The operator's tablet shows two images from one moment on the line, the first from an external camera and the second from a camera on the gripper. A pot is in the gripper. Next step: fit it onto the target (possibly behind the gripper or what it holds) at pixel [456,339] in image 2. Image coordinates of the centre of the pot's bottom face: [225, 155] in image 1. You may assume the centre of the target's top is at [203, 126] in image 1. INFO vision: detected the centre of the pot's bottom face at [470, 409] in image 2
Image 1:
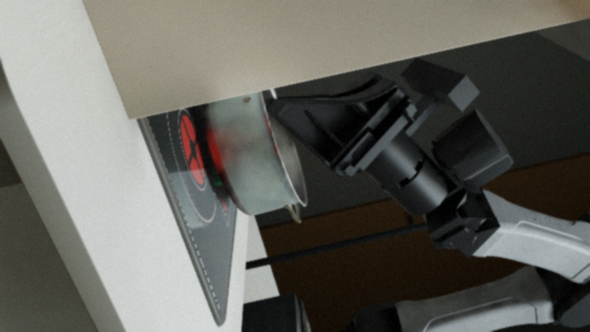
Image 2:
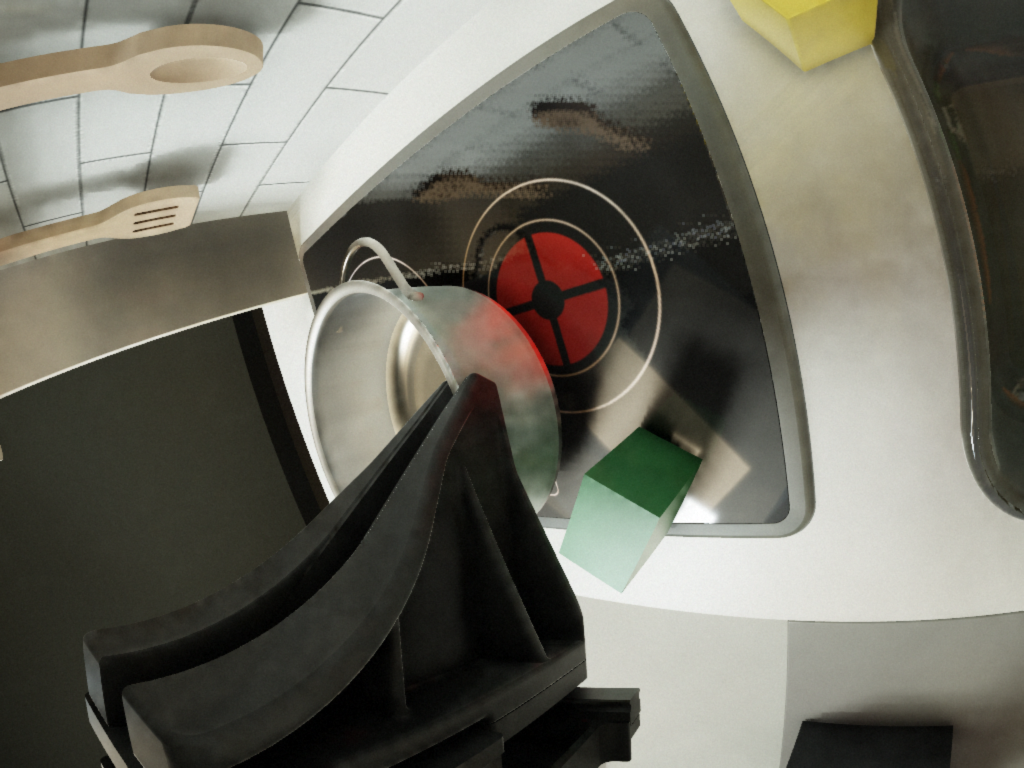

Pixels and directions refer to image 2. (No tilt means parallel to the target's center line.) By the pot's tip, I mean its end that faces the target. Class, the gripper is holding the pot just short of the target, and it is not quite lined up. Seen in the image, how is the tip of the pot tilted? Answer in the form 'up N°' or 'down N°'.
down 5°

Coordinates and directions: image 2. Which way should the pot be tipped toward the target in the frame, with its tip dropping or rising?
rising

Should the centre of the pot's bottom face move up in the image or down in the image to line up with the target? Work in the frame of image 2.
up

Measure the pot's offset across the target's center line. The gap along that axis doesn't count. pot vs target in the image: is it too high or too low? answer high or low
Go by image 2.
low

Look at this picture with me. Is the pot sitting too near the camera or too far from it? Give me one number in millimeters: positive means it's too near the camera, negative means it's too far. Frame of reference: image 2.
+1.9 mm

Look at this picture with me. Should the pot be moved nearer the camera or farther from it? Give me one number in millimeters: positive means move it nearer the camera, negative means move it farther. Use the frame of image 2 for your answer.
-1.9 mm

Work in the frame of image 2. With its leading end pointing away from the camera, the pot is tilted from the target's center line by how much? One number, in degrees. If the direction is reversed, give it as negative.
0
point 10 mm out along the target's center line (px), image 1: [214, 123]
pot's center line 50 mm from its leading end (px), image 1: [281, 137]
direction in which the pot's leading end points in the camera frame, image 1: [-0.95, 0.30, 0.12]
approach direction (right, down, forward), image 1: [-0.97, 0.23, 0.07]
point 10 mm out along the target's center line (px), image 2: [440, 344]
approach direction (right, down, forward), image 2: [0.63, -0.30, 0.71]
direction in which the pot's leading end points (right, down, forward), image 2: [0.67, -0.21, 0.71]
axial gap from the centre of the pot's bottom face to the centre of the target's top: 9.0 mm
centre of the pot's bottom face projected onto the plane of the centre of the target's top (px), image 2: [484, 402]
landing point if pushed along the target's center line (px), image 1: [215, 157]
